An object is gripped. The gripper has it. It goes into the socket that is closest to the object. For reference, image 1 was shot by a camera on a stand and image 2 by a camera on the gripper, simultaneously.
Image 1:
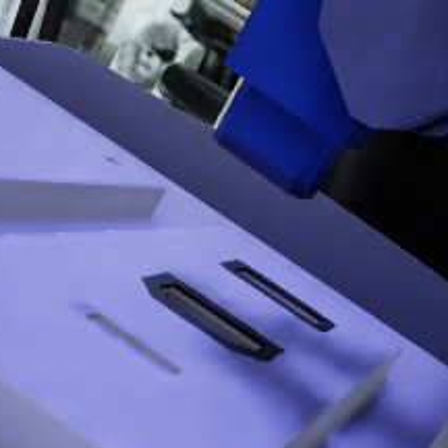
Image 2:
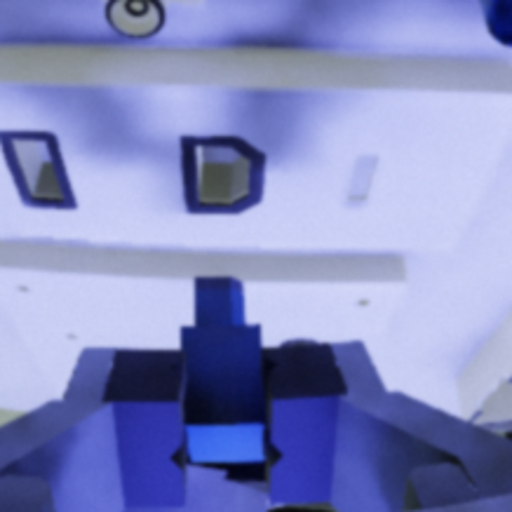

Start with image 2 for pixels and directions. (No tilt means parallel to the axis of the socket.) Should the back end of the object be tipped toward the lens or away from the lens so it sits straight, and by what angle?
Away from the lens, 2°
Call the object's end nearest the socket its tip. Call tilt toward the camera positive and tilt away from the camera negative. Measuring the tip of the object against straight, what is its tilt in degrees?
-2°
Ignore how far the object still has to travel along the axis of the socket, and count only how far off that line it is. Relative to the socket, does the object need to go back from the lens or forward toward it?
Forward toward the lens, 4.5 mm.
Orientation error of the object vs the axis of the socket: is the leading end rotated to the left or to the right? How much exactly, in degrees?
4° left
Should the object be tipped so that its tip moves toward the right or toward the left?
Its tip should move toward the right.
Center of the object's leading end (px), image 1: (260, 168)
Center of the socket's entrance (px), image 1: (209, 317)
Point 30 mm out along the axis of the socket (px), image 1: (305, 151)
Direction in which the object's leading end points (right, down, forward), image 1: [-0.54, 0.78, 0.32]
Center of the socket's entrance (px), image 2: (223, 178)
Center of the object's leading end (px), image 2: (220, 300)
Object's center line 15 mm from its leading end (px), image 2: (223, 378)
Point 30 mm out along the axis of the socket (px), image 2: (215, 318)
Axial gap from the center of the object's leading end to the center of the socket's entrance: 24.2 mm
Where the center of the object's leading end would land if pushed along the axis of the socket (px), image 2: (225, 192)
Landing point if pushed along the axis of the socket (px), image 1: (185, 301)
